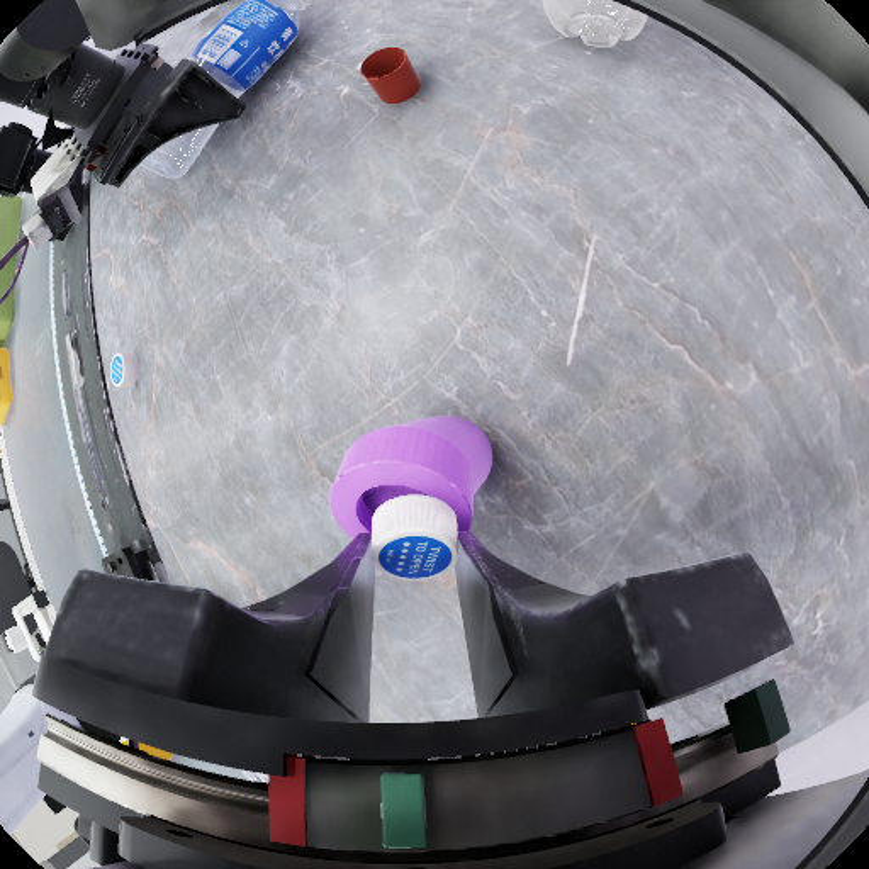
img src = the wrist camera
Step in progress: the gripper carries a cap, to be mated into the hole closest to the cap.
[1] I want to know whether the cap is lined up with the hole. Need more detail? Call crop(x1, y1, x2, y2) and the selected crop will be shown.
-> crop(270, 390, 510, 630)
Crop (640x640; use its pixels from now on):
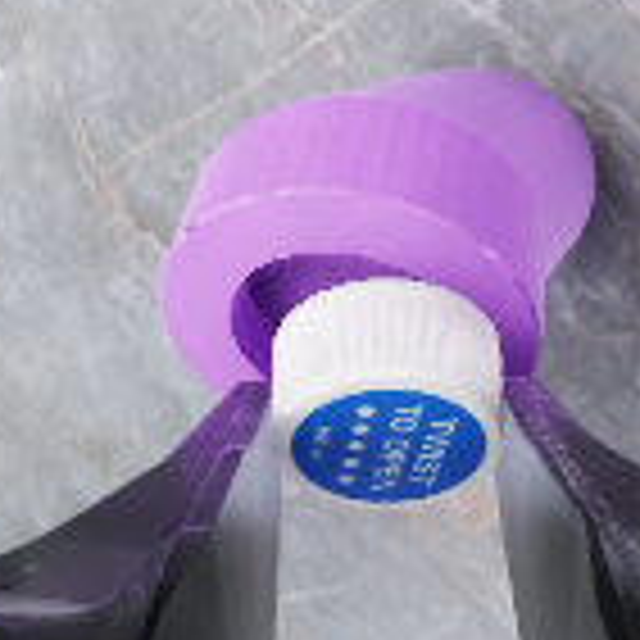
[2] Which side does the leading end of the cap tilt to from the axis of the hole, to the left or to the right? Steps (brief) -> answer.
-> Leading end at (386,356)
10 mm back along its center line: (388,415)
If it were straight, that would be at (375,414)
The difference has a component of 12.2 px to the right
At about 7.73 px/mm, that's 12.2 / 7.73 = 1.6 mm
Its tail end leans asin(1.6 / 10) = 9° that way, so its leading end points to the left
=> left
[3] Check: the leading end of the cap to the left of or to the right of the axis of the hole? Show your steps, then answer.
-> Leading end at (386,356), hole at (345,338)
Gap along the axis ≈ 2.5 mm
Pushed straight in, it lands at (388,343)
Its miss has a component of 43.1 px to the right
Scale that way ≈ 7.27 px/mm
Offset = 43.1 / 7.27 = 5.9 mm
=> right
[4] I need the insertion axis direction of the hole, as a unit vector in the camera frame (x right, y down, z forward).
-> [0.10, -0.60, 0.79]
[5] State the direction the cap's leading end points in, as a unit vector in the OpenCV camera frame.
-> [-0.06, -0.60, 0.80]
